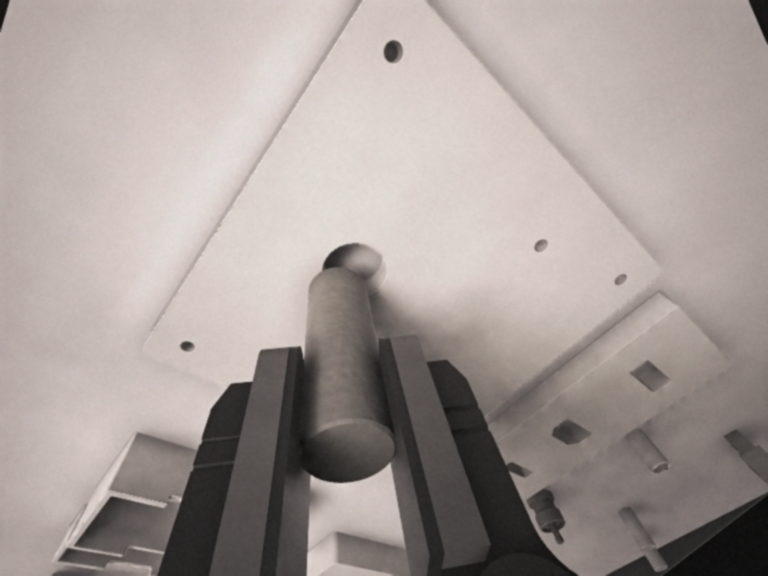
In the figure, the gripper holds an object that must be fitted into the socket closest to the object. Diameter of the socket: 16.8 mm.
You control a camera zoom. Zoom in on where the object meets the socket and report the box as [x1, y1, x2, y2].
[130, 160, 460, 490]
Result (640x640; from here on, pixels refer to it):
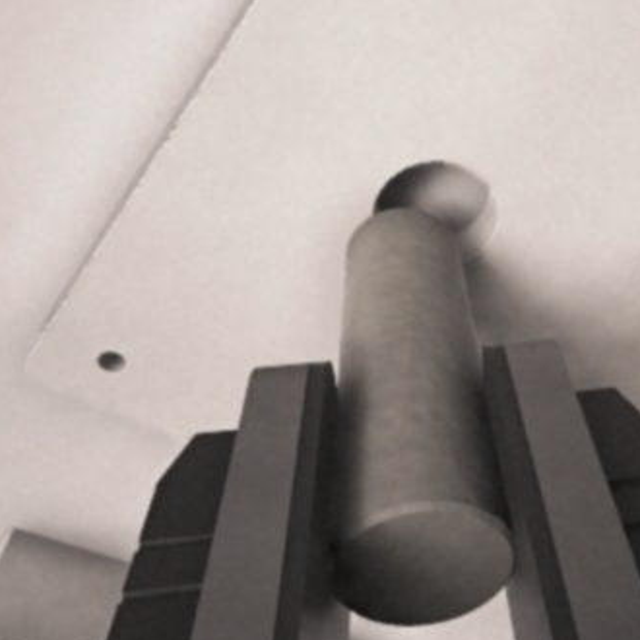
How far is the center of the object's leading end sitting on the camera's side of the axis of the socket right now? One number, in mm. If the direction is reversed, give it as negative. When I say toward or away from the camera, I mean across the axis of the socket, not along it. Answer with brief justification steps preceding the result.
Leading end at [402, 256], socket at [436, 219]
Gap along the axis ≈ 0.4 mm
Pushed straight in, it lands at [402, 254]
Its miss has a component of 32.9 px farther from the camera
Scale that way ≈ 6.22 px/mm
Offset = 32.9 / 6.22 = 5.3 mm
Final answer: -5.3
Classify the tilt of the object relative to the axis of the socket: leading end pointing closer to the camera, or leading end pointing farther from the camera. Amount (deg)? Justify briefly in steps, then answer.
If it were straight, the object would be seen about 33° from end-on
It's seen about 31° from end-on
Its back end leans 33 - 31 = 2° closer to the camera, so its leading end points farther from the camera
Final answer: farther, 2°
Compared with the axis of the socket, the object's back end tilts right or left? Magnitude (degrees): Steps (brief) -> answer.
Leading end at [402, 256]
30 mm back along its center line: [413, 407]
If it were straight, that would be at [408, 411]
The difference has a component of 4.5 px right
At about 9.74 px/mm, that's 4.5 / 9.74 = 0.5 mm
Its back end leans asin(0.5 / 30) = 1° that way, so its leading end points left
Final answer: right, 1°
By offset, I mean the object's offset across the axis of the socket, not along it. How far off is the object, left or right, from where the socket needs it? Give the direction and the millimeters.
4.9 mm left
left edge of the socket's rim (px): [373, 223]
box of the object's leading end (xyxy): [345, 206, 458, 301]
